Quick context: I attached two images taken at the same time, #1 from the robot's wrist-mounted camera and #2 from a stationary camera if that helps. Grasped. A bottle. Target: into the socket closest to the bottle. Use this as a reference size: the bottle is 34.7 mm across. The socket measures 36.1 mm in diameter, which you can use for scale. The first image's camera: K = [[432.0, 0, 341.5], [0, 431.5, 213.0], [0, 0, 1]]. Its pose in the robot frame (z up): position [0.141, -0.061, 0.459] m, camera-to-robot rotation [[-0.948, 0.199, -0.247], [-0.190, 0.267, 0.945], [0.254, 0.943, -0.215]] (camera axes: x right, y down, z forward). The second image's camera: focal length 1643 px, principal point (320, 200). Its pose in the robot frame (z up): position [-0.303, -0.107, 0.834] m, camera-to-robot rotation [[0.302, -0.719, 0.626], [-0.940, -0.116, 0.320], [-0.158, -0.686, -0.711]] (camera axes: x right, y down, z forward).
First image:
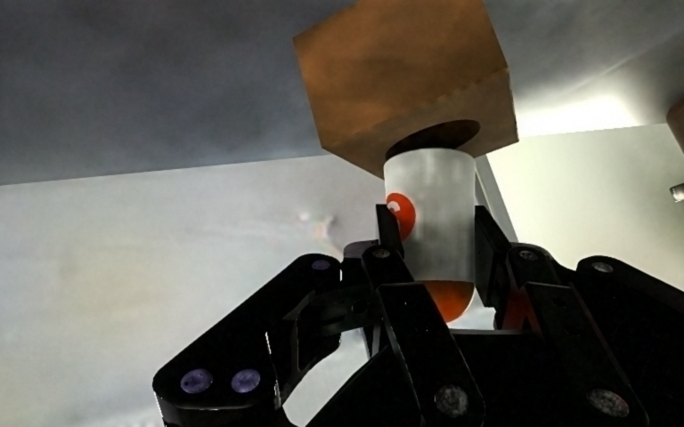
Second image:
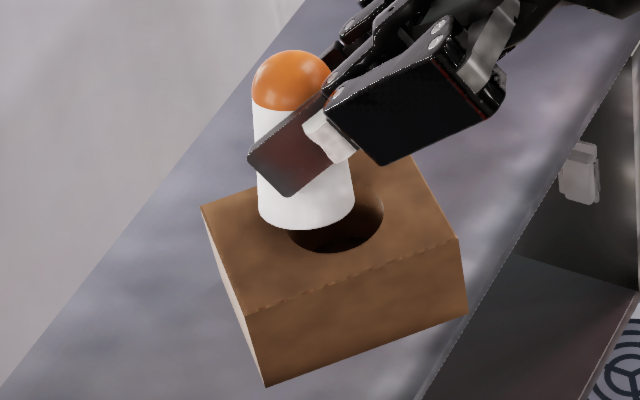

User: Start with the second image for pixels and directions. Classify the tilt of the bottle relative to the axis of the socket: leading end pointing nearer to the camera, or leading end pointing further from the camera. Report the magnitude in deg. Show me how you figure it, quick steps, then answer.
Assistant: If it were straight, the bottle would be seen about 45° from end-on
It's seen about 59° from end-on
Its tail end leans 59 - 45 = 14° further from the camera, so its leading end points nearer to the camera
Final answer: 14 degrees nearer
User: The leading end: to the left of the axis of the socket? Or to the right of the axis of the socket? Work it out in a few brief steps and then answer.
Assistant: Leading end at (306, 205), socket at (334, 215)
Gap along the axis ≈ 4.9 mm
Pushed straight in, it lands at (309, 214)
Its miss has a component of 24.2 px to the left
Scale that way ≈ 2.77 px/mm
Offset = 24.2 / 2.77 = 8.7 mm
Final answer: left
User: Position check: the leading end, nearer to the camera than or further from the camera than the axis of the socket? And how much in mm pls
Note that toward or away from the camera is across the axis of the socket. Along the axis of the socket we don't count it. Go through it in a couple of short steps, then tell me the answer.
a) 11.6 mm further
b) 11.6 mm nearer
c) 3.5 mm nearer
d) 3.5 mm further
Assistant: The second image: leading end at (306, 205), socket at (334, 215)
The first image: leading end at (428, 164), socket at (431, 143)
Let g be the gap along the axis, d the offset away from the second image's camera, and s the offset to the right in the second image
s ≈ -8.7 mm
In the second image it looks 5.8 mm out along the axis: 0.7 g + 0.72 d + 0.01 s = 5.8
In the first image it looks -3.8 mm across the axis (right is positive): -1.0 d + 0.03 s = -3.8
Solving: g = 4.8 mm, d = 3.5 mm
Final answer: d
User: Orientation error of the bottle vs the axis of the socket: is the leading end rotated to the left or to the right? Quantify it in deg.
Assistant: 6 degrees left
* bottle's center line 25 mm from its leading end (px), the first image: (430, 227)
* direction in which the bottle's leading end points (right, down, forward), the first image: [0.01, -0.97, 0.25]
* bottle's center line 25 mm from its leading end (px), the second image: (299, 144)
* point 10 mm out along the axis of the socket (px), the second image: (329, 196)
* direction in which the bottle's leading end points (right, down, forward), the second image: [0.09, 0.86, 0.51]
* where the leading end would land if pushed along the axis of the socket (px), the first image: (424, 153)
